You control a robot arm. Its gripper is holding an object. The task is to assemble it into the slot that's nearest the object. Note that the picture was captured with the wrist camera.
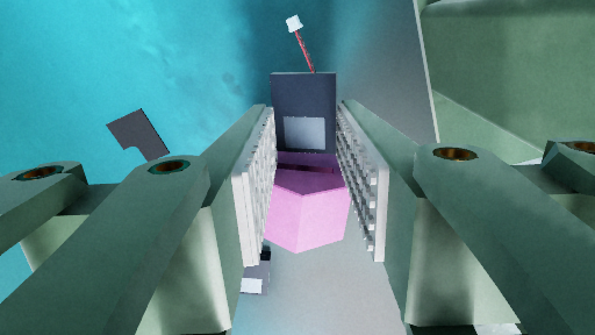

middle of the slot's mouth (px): (302, 168)
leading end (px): (306, 150)
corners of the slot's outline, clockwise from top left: (272, 162), (333, 168), (334, 174), (271, 168)
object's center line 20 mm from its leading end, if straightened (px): (312, 101)
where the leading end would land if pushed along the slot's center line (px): (304, 167)
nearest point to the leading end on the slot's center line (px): (304, 150)
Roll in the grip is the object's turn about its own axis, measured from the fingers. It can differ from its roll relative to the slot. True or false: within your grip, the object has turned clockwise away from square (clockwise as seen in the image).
True
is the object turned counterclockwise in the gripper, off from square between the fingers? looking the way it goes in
no
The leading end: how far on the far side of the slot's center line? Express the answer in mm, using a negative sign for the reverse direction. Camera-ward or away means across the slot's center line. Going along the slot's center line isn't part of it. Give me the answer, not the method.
+0.3
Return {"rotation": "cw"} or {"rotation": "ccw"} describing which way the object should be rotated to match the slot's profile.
{"rotation": "ccw"}
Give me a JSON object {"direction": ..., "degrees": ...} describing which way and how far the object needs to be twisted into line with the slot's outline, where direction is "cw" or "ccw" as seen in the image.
{"direction": "ccw", "degrees": 13.8}
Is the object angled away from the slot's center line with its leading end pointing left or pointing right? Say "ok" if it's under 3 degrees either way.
right
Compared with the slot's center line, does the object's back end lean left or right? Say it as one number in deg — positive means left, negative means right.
+8.5
